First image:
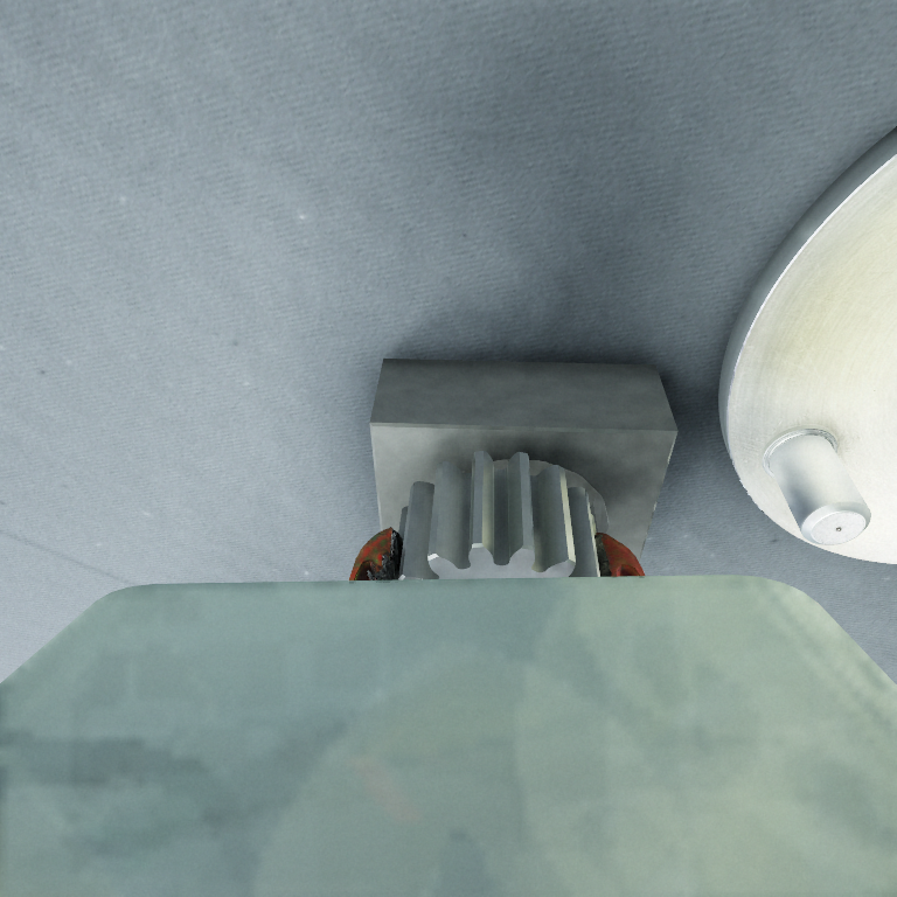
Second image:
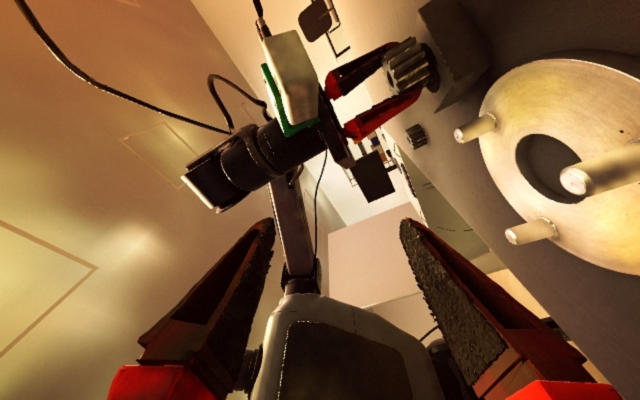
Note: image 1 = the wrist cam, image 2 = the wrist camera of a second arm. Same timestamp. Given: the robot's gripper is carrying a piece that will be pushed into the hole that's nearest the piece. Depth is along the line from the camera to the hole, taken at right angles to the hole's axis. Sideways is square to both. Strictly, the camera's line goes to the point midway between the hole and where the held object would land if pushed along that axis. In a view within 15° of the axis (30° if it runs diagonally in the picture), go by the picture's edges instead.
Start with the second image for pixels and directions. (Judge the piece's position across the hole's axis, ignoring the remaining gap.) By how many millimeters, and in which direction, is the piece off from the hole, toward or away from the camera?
8.7 mm toward the camera
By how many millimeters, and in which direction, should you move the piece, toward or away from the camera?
8.7 mm away from the camera
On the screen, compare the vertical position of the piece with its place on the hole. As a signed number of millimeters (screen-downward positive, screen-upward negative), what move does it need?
+9.3 mm
